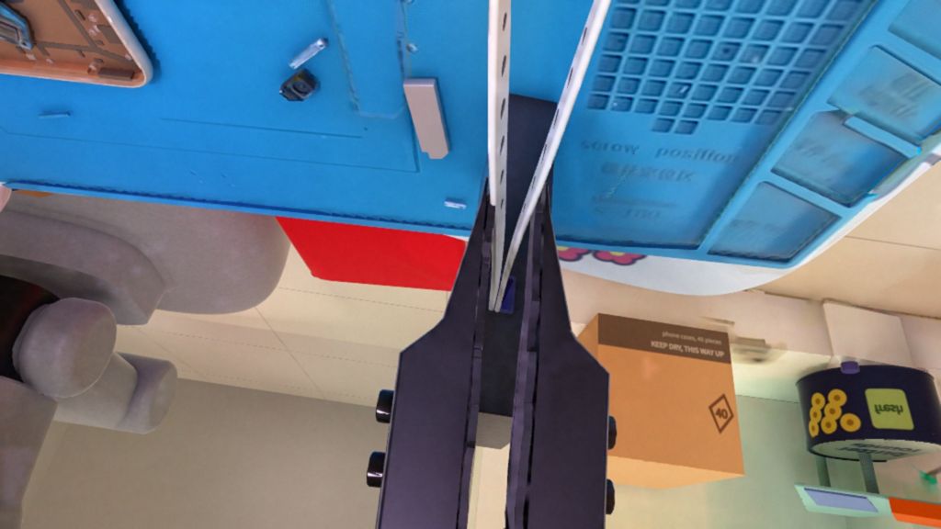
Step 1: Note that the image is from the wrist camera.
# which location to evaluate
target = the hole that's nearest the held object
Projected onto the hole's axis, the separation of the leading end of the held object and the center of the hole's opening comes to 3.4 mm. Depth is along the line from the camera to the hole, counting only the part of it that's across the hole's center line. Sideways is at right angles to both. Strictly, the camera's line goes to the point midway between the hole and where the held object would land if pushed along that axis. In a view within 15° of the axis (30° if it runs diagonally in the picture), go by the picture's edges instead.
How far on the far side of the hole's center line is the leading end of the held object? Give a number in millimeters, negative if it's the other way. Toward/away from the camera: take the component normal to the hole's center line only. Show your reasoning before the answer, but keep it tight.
Leading end at [496, 298], hole at [502, 292]
Gap along the axis ≈ 3.4 mm
Pushed straight in, it lands at [494, 303]
Its miss has a component of 13.2 px to the near side
Scale that way ≈ 3.3 px/mm
Offset = 13.2 / 3.3 = 4.0 mm
So: -4.0

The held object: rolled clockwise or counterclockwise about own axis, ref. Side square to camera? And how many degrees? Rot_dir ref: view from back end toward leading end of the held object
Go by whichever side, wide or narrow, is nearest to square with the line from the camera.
3° clockwise

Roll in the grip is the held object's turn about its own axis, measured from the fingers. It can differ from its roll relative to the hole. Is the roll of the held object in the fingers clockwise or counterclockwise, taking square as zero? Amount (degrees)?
8° clockwise

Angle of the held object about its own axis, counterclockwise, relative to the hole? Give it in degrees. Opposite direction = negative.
-7
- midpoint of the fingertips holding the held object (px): [516, 172]
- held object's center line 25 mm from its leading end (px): [505, 250]
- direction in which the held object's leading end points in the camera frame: [-0.04, 0.49, 0.87]
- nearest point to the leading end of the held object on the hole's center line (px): [504, 287]
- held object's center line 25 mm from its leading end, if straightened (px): [517, 254]
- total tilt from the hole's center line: 6°
